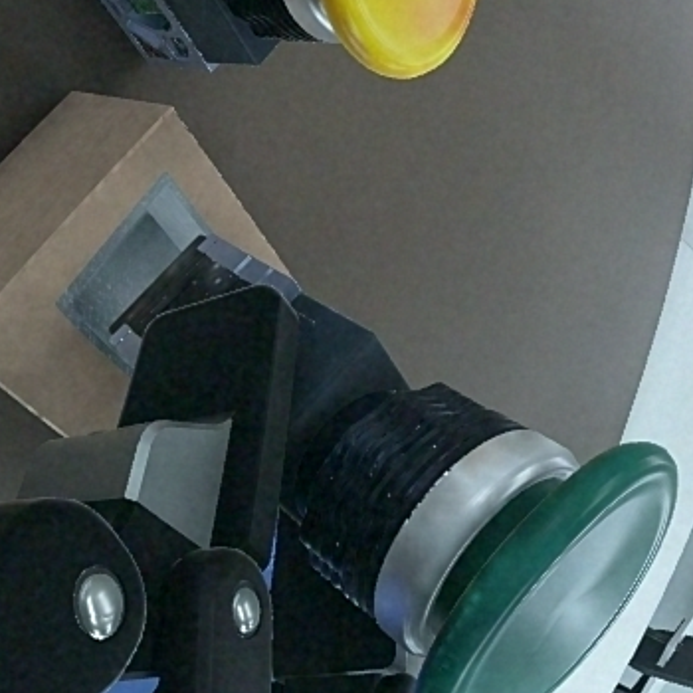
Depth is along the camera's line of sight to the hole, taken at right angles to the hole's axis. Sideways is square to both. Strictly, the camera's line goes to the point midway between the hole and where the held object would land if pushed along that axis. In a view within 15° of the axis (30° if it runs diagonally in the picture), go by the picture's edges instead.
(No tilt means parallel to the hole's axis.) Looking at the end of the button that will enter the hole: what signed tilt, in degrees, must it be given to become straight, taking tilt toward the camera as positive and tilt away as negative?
6°

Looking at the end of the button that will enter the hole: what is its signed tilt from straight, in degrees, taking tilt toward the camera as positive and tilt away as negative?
-6°

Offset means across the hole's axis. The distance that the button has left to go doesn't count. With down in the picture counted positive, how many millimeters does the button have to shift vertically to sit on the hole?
-2.4 mm

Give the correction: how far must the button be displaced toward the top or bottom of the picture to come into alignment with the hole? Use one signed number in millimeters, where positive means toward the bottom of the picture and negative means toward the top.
-2.4 mm

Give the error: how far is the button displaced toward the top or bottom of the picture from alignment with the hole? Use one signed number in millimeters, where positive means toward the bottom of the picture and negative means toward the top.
+2.4 mm

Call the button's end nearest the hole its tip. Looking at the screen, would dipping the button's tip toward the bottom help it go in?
Yes

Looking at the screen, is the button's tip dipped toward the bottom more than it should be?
No
